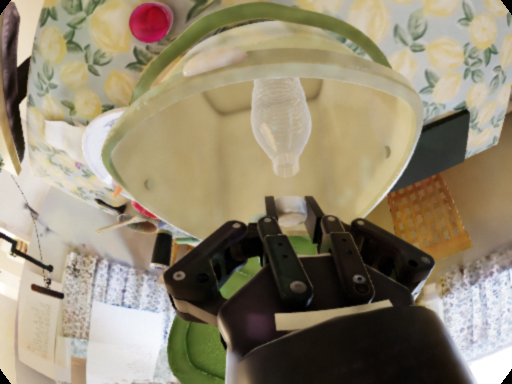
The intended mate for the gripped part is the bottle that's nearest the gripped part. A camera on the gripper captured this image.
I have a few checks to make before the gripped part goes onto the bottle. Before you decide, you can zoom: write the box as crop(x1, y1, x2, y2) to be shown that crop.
crop(210, 150, 310, 250)
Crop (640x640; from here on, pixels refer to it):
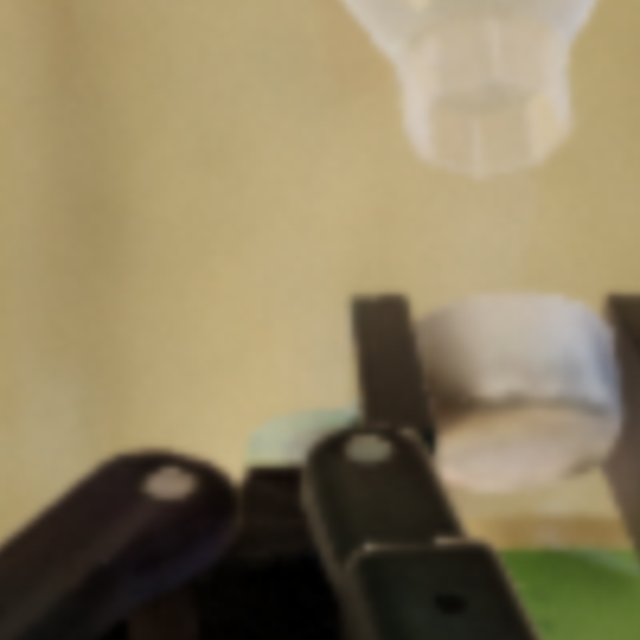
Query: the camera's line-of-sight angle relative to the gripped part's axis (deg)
61
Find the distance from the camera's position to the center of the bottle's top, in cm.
18.6 cm
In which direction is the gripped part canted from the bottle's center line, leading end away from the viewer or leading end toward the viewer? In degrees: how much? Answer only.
1° away
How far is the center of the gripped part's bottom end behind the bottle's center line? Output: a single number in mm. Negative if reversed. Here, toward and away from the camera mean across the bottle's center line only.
+3.7
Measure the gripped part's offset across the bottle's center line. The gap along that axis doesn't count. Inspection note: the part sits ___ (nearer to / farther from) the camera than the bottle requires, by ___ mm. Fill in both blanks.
Farther from, 3.7 mm
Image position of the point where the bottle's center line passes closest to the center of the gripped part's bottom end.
(504, 332)
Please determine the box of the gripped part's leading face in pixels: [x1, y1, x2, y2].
[391, 287, 614, 398]
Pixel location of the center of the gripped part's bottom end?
(503, 347)
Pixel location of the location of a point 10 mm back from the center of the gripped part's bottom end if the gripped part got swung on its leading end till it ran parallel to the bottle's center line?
(508, 419)
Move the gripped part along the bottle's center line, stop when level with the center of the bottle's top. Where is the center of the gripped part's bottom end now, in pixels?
(487, 144)
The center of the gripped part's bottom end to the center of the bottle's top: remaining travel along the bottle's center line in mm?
31.5 mm
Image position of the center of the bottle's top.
(488, 127)
